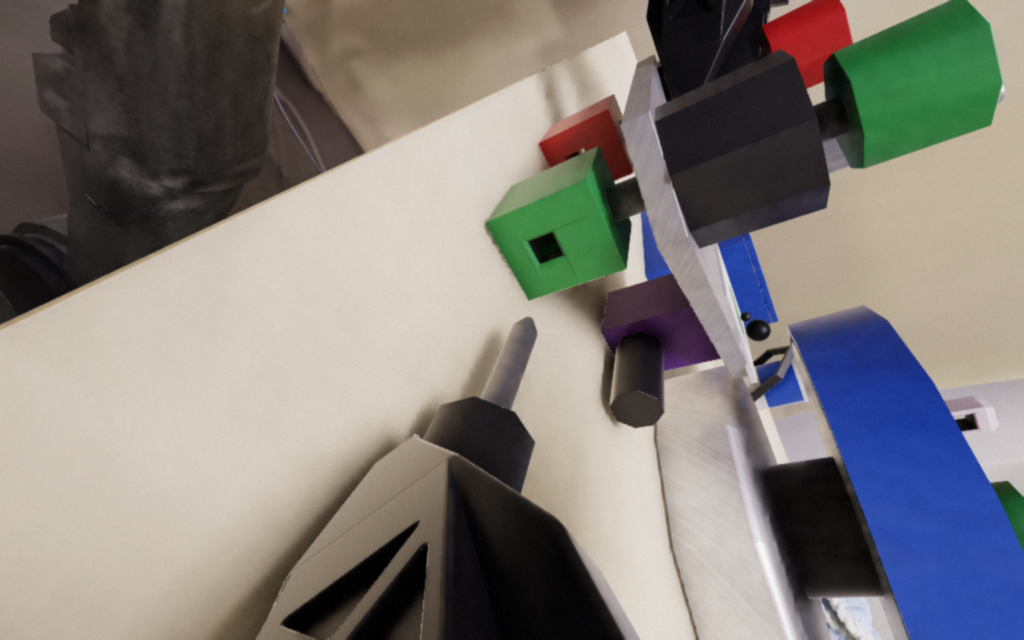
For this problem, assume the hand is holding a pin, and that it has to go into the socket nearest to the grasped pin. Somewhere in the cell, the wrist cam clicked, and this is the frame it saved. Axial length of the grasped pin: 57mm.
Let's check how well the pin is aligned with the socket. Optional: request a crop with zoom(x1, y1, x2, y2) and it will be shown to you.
zoom(410, 180, 690, 460)
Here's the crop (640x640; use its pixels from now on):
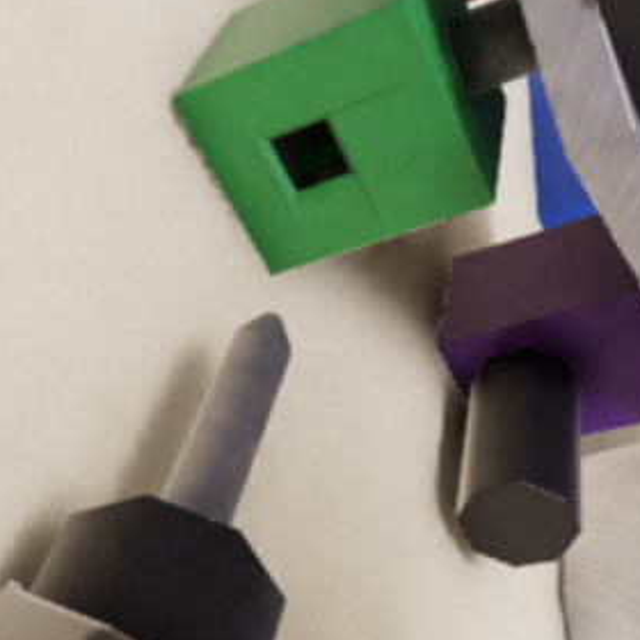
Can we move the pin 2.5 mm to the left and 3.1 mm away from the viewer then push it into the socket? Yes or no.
No. That move goes the wrong way. Move the pin 2.5 mm to the left and 3.1 mm toward the viewer. Then push it straight in.
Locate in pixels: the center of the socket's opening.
(308, 158)
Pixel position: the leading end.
(271, 320)
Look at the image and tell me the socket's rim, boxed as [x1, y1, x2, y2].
[266, 120, 351, 195]
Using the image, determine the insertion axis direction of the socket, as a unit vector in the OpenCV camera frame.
[0.25, -0.56, 0.79]
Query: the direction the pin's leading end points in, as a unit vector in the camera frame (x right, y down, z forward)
[0.25, -0.55, 0.80]
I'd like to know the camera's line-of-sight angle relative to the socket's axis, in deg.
28.6 degrees
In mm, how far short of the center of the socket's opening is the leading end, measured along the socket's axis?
22.4 mm
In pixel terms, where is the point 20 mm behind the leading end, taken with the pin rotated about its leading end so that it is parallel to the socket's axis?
(207, 483)
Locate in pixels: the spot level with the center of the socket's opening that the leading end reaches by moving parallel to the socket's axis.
(321, 194)
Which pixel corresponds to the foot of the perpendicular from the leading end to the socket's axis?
(255, 280)
